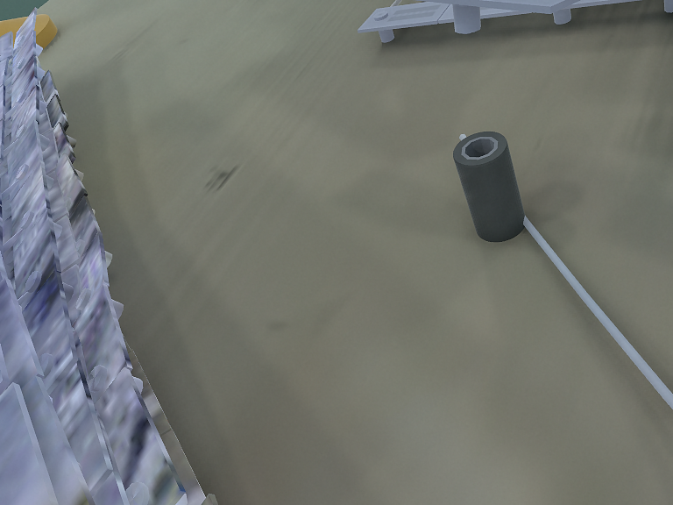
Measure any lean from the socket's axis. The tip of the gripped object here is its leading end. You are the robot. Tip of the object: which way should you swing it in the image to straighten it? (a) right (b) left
a
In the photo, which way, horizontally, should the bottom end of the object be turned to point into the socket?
Right
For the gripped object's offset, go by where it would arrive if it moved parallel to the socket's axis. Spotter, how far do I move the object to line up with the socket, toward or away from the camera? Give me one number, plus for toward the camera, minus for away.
+6 mm
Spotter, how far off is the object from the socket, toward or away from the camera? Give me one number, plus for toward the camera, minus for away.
-6 mm
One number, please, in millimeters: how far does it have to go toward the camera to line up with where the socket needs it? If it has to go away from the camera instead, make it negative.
+6 mm
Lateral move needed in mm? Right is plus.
-5 mm
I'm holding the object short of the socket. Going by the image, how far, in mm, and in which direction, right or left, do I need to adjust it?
5 mm, left
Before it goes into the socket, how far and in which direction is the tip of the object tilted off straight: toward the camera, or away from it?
10° toward the camera
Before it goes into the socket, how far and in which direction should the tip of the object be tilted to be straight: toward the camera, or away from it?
10° away from the camera
